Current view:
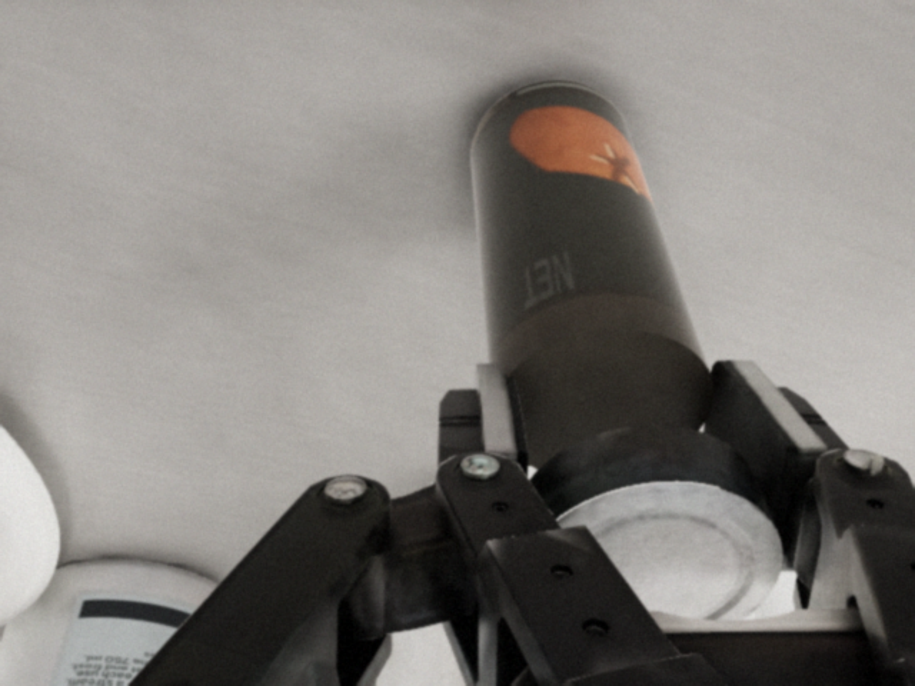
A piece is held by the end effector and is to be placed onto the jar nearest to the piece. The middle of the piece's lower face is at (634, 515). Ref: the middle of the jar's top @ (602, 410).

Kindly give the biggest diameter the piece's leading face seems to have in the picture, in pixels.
247 px

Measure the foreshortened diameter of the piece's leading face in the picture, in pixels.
162 px

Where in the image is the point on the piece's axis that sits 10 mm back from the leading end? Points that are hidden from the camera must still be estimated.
(647, 563)

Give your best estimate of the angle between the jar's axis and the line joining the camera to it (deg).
49.6°

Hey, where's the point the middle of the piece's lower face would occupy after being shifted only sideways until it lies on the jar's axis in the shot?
(622, 511)

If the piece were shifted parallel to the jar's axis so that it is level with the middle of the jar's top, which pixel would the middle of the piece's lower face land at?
(613, 414)

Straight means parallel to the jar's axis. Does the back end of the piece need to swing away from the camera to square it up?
Yes

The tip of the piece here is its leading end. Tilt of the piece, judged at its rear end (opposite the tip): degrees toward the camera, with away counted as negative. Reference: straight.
6.8°

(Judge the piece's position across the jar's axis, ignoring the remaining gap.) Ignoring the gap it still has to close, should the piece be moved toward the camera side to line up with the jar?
Yes

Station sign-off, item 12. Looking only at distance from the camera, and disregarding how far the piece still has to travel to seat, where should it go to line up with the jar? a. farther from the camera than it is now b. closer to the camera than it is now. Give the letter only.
b

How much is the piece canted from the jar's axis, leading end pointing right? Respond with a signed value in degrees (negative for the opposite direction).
-1.8

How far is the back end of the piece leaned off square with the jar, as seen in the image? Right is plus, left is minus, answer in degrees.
1.8°
